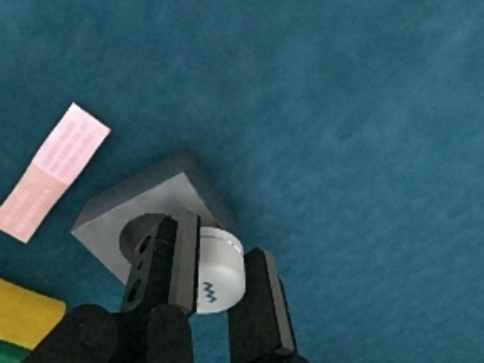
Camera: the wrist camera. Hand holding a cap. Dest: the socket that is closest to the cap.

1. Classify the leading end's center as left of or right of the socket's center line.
Right

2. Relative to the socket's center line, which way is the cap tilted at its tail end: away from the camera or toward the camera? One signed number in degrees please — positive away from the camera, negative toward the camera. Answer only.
9
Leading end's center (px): (204, 253)
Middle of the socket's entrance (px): (158, 244)
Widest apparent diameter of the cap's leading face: 77 px
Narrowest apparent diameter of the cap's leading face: 49 px
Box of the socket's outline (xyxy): [118, 212, 198, 273]
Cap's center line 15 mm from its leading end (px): (202, 288)
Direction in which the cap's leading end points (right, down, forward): [-0.01, -0.56, 0.83]
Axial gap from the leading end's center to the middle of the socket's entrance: 5.6 mm
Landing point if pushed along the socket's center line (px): (204, 243)
